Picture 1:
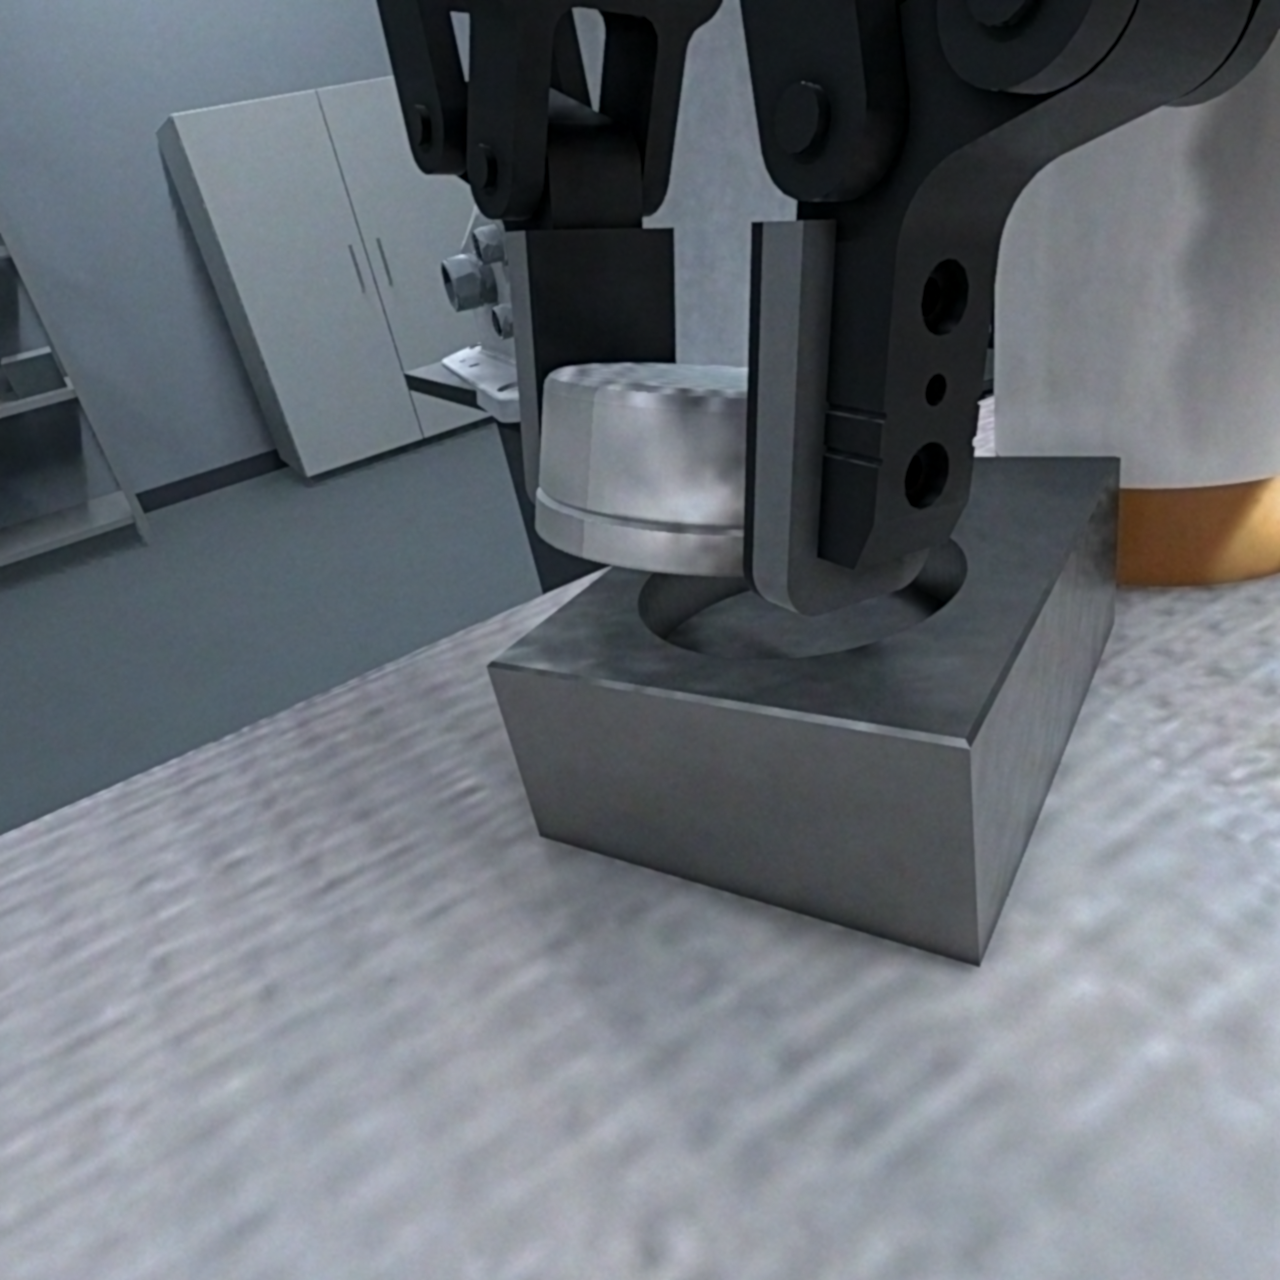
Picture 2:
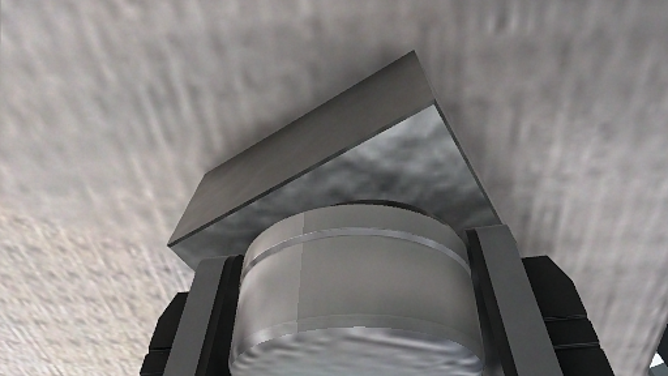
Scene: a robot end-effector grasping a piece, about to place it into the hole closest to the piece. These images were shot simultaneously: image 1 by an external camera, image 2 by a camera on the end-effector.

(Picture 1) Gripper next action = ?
Tilt the piece's rear end 13° to the left and 8° toward the viewer, pivoting on its leading end. Move the piece 12.0 mm to the right and 10.2 mm away from the viewer. Then guide it straight in.
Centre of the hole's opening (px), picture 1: (796, 576)
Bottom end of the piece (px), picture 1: (697, 531)
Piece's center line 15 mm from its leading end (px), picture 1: (705, 410)
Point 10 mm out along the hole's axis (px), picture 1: (787, 510)
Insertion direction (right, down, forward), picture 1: [0.19, 0.87, 0.46]
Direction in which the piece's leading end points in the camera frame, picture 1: [-0.04, 0.94, 0.34]
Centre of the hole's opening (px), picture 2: (369, 281)
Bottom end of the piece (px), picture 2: (355, 273)
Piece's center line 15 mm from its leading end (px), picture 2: (358, 355)
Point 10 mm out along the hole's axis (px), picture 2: (371, 316)
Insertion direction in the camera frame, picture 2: [0.03, -0.55, 0.84]
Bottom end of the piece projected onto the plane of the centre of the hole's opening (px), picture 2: (354, 228)
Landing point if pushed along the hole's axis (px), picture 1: (714, 622)
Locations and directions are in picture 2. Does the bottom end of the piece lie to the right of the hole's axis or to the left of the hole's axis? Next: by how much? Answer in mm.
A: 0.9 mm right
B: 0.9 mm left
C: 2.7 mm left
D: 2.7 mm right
C
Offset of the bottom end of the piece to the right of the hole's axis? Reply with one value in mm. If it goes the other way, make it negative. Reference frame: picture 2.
-2.7
